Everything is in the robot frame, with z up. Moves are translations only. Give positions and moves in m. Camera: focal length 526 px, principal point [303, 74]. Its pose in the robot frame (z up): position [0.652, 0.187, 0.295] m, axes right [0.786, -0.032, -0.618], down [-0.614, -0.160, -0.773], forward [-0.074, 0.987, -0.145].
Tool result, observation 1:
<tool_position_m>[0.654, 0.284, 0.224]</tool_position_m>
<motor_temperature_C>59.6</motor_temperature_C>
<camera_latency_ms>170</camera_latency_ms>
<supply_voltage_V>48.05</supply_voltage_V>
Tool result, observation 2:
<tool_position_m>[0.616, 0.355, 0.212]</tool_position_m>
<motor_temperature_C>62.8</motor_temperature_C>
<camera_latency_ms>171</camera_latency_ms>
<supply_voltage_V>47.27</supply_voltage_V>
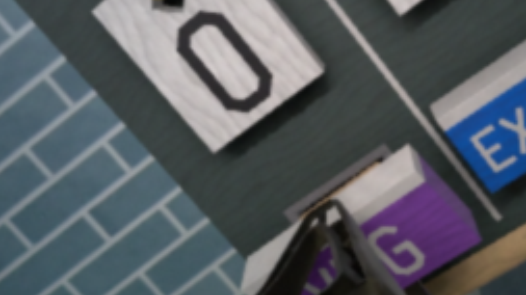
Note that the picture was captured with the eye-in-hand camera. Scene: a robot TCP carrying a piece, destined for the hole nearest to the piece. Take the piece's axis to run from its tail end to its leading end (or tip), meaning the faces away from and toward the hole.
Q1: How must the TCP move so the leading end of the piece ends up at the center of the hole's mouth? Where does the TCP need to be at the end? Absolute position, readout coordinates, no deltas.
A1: [0.615, 0.358, 0.209]
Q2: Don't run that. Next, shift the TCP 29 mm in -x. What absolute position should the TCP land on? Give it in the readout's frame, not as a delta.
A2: [0.587, 0.355, 0.212]
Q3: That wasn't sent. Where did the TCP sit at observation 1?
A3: [0.654, 0.284, 0.224]
